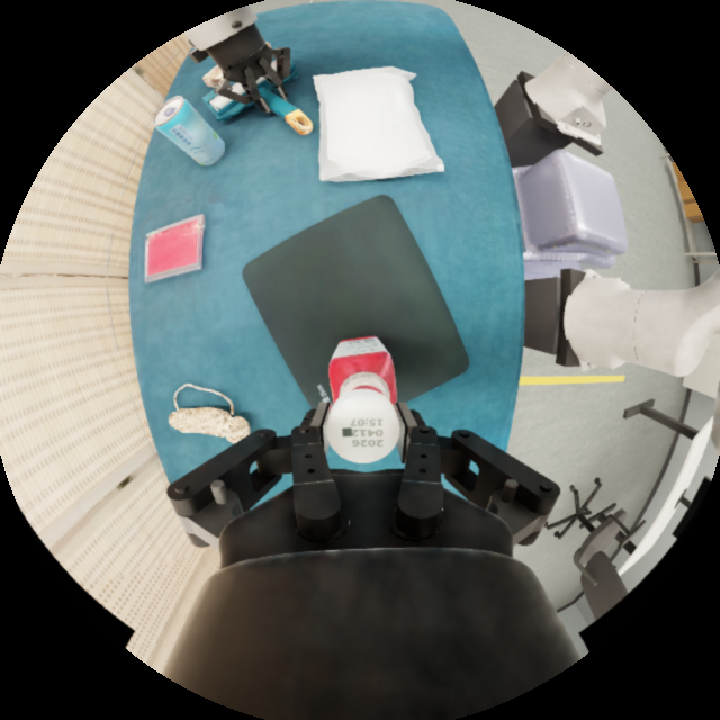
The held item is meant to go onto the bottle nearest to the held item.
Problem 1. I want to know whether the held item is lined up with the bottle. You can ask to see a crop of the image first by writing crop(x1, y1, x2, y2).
crop(300, 340, 440, 480)
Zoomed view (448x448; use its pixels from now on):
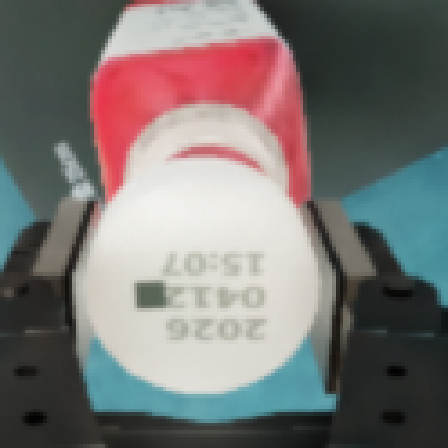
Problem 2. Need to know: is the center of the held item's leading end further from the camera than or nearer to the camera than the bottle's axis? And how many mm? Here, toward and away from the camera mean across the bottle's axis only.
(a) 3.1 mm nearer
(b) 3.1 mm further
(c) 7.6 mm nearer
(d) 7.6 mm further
a
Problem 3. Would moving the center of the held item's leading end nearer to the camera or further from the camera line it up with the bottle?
Further
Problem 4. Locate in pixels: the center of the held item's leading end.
(200, 260)
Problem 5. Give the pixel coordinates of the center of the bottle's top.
(209, 207)
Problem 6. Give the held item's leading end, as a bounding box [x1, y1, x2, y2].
[91, 155, 308, 356]
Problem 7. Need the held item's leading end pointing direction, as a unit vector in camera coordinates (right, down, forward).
[-0.01, -0.11, 0.99]
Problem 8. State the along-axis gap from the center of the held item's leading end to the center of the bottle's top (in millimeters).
34.4
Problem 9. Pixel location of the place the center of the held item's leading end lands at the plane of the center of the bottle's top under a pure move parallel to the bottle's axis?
(197, 195)
